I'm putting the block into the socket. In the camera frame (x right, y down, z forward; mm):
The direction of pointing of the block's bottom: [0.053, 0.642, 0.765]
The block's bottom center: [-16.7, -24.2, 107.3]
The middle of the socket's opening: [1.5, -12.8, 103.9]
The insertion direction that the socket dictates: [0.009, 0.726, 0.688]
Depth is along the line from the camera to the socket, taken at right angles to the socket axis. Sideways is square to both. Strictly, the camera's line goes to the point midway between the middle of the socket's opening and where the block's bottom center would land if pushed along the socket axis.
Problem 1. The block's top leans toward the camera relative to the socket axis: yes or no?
Yes
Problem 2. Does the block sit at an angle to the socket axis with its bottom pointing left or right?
Right
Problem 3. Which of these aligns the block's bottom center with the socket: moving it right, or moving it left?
Right
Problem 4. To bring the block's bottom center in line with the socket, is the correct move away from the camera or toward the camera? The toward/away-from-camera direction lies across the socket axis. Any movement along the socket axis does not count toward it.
Toward
